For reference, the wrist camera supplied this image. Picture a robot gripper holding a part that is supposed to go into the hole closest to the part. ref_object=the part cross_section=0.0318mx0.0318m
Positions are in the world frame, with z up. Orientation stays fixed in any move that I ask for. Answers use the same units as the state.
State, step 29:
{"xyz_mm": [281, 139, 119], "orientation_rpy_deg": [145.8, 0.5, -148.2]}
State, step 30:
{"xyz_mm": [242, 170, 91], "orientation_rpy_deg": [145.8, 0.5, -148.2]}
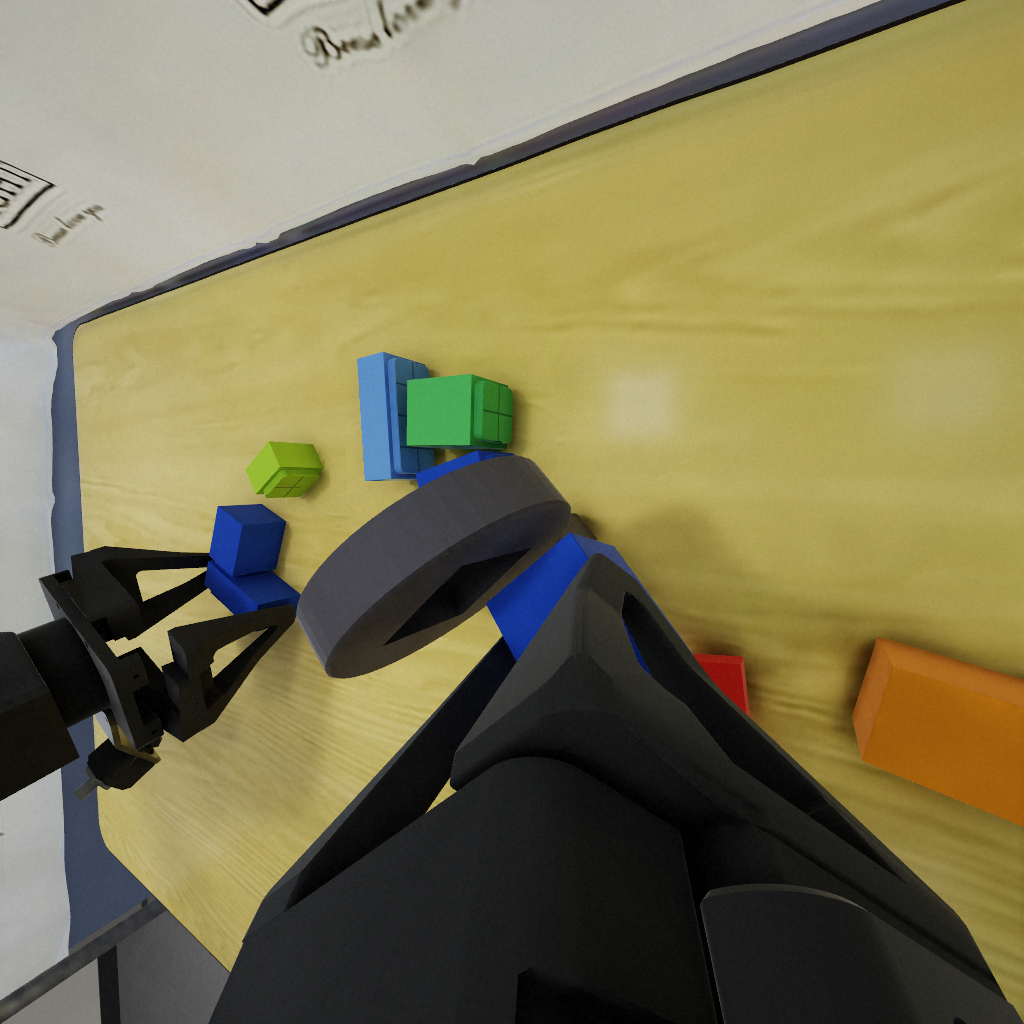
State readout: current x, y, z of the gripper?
[242, 170, 91]

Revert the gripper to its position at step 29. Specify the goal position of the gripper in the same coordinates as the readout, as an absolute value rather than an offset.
[281, 139, 119]
